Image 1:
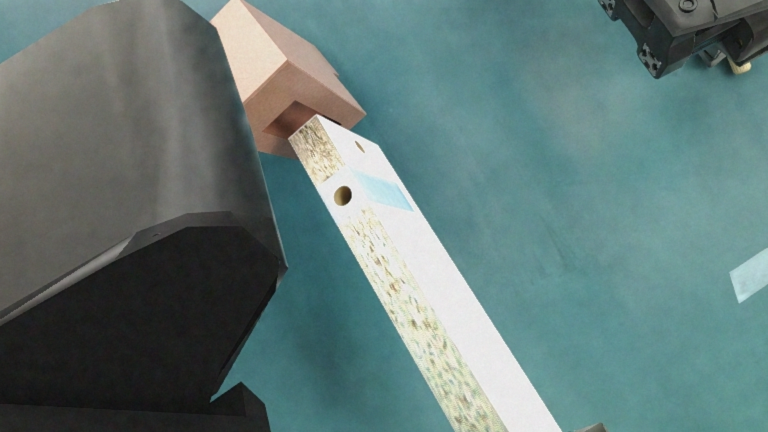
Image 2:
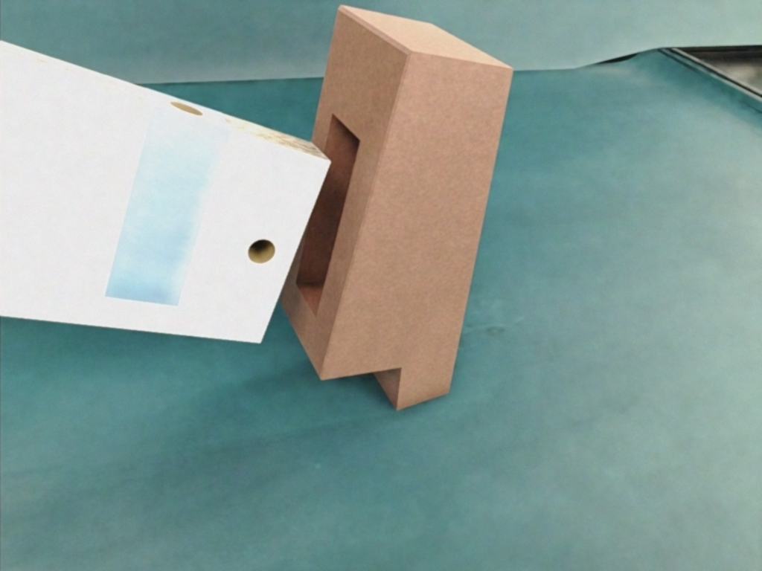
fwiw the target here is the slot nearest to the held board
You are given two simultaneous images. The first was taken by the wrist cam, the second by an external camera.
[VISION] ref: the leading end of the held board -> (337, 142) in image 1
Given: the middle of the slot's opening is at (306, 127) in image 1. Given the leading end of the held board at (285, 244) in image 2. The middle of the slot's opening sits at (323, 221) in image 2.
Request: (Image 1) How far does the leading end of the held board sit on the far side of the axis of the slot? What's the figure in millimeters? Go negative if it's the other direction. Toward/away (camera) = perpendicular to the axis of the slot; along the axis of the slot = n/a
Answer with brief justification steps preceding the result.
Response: Image 1: leading end at (337, 142), slot at (306, 127)
Image 2: leading end at (285, 244), slot at (323, 221)
Let g be the gap along the axis, d the offset away from image 1's camera, and s the offset to the right in image 1
s ≈ 6.5 mm
In image 1 it looks 12.9 mm out along the axis: 0.93 g + 0.36 d - 0.01 s = 12.9
In image 2 it looks 6.4 mm across the axis (down is positive): 0.75 d + 0.66 s = 6.4
Solving: g = 12.9 mm, d = 2.8 mm
Answer: 2.8

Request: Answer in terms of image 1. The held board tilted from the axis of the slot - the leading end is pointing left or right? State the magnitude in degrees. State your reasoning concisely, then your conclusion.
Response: Leading end at (337, 142)
50 mm back along its center line: (394, 236)
If it were straight, that would be at (408, 231)
The difference has a component of 14.3 px left
At about 2.41 px/mm, that's 14.3 / 2.41 = 5.9 mm
Its tail end leans asin(5.9 / 50) = 7° that way, so its leading end points right
Answer: 7 degrees right

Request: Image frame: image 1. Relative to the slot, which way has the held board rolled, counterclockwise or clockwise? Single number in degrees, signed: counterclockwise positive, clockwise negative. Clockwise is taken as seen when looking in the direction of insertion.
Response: 6

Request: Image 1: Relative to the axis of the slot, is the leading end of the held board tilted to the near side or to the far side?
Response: Far side
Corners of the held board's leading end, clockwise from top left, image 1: (288, 138), (316, 113), (377, 144), (353, 164)
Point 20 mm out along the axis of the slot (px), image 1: (334, 162)
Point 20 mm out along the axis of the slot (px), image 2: (255, 221)
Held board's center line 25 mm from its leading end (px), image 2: (192, 225)
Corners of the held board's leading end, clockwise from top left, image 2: (311, 142), (331, 161), (261, 342), (248, 313)
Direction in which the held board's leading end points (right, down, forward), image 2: [0.82, 0.15, 0.55]
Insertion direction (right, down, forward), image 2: [0.86, -0.06, 0.51]
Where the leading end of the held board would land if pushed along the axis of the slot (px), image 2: (328, 243)
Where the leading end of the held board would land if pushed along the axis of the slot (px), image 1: (319, 120)
